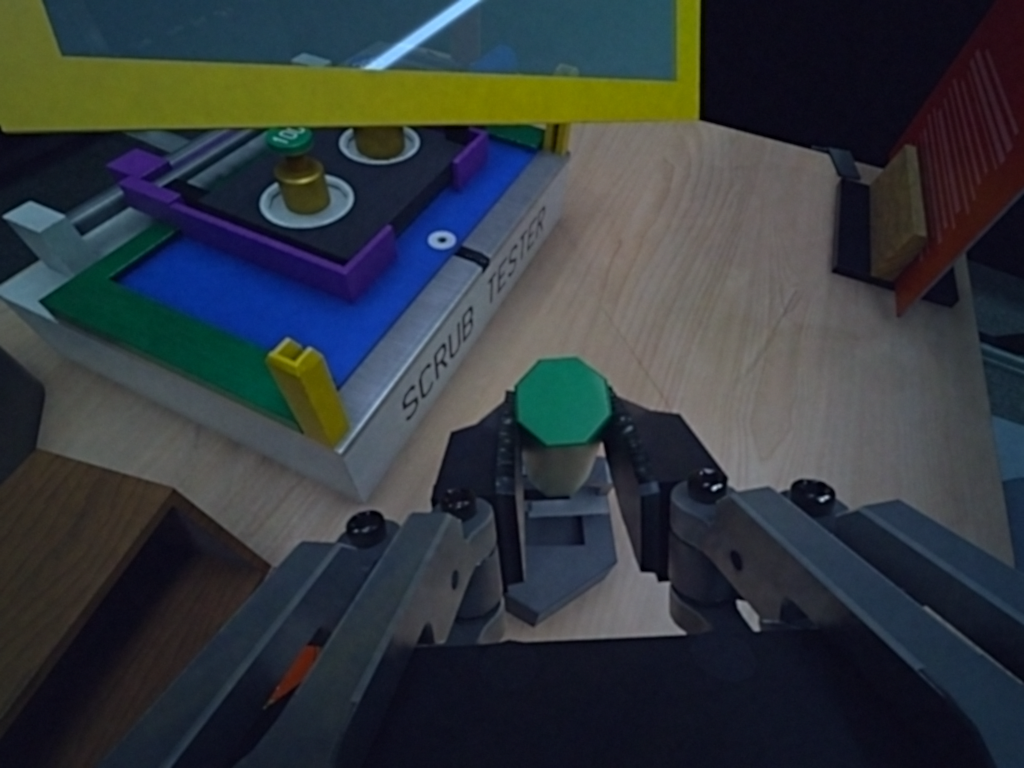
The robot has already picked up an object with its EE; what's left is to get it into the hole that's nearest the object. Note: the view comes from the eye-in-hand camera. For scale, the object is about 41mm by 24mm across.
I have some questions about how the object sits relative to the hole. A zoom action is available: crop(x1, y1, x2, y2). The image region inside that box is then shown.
crop(310, 190, 740, 620)
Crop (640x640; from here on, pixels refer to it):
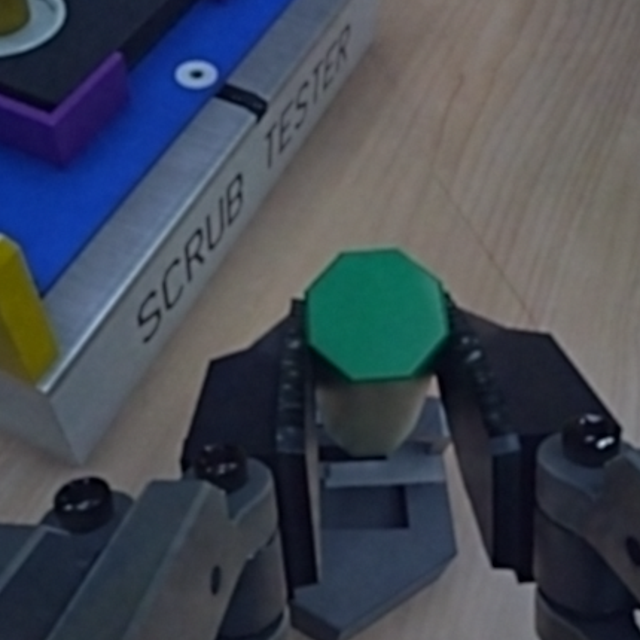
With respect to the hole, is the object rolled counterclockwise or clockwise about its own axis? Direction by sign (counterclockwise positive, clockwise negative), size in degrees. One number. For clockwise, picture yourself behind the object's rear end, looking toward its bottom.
1
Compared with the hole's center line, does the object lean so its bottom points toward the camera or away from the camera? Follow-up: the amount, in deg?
17° away
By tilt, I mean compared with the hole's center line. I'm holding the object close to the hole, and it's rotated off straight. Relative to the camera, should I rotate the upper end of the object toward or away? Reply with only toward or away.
away
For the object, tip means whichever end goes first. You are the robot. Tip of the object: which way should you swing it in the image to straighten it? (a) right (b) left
b
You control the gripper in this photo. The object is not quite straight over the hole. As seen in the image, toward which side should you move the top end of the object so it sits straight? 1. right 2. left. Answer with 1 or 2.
1
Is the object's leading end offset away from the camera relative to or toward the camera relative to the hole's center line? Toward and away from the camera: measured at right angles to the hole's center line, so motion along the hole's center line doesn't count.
away
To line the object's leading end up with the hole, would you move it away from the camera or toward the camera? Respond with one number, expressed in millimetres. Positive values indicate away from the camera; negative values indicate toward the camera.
-8.3
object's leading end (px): x=367, y=443
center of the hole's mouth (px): x=333, y=486
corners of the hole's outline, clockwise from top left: x=261, y=445, x=400, y=445, x=410, y=528, x=261, y=530
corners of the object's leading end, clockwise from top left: x=294, y=406, x=435, y=397, x=445, y=482, x=298, y=490
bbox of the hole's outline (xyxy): [261, 445, 410, 530]
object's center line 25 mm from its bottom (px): x=369, y=427
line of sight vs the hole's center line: 22°
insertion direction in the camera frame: [-0.06, 0.59, 0.81]
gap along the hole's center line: 17.3 mm
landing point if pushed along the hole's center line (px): x=360, y=467
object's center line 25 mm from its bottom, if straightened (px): x=380, y=402
